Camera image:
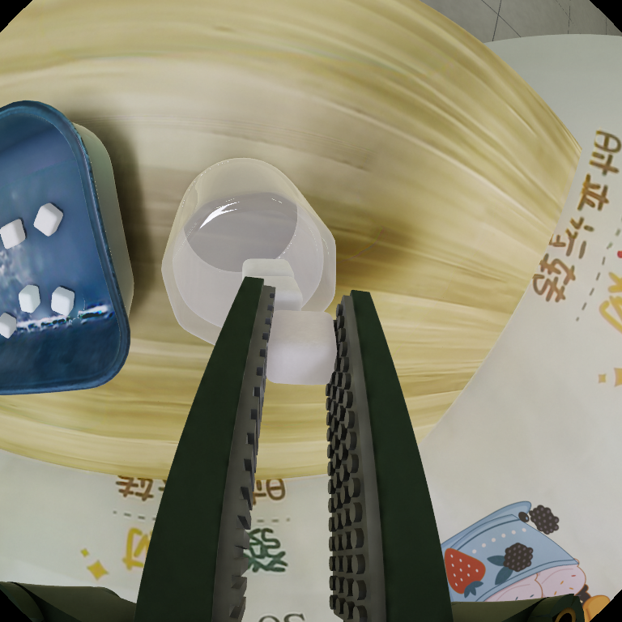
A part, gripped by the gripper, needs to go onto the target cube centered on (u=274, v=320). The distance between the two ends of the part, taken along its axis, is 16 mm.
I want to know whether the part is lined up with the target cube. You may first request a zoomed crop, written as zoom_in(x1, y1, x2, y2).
zoom_in(190, 230, 380, 420)
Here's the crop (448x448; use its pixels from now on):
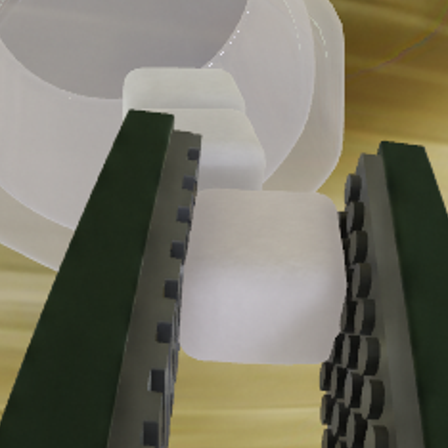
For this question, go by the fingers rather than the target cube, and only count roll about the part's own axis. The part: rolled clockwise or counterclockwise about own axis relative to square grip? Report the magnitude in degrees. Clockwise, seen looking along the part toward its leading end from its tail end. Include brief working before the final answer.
Across its leading end, its midline runs from [192, 225] to [330, 230]
Square in the fingers, that would run from [192, 220] to [329, 235]
So it's rolled about 5° counterclockwise
Answer: 5 degrees counterclockwise
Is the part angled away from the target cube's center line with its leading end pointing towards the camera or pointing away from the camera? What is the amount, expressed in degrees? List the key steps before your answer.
If it were straight, the part would be seen about 39° from end-on
It's seen about 36° from end-on
Its tail end leans 39 - 36 = 3° towards the camera, so its leading end points away from the camera
Answer: 3 degrees away
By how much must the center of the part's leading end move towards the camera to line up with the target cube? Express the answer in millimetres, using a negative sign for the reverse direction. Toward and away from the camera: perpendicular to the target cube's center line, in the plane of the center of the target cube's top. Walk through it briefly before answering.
Leading end at [261, 228], target cube at [198, 212]
Gap along the axis ≈ 4.7 mm
Pushed straight on, it lands at [252, 205]
Its miss has a component of 11.0 px away from the camera
Scale that way ≈ 6.84 px/mm
Offset = 11.0 / 6.84 = 1.6 mm
Answer: +1.6
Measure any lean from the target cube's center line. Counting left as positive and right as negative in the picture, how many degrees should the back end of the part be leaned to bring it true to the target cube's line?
-14°
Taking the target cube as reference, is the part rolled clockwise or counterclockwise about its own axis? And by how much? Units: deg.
5 degrees counterclockwise
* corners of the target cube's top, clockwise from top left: [136, 156], [268, 156], [251, 260], [133, 265]
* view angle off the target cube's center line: 36 degrees
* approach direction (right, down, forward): [-0.27, -0.54, 0.80]
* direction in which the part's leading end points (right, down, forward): [-0.02, -0.55, 0.84]
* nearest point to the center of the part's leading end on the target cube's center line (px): [205, 235]
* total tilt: 15 degrees
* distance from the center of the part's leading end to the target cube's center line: 6.5 mm
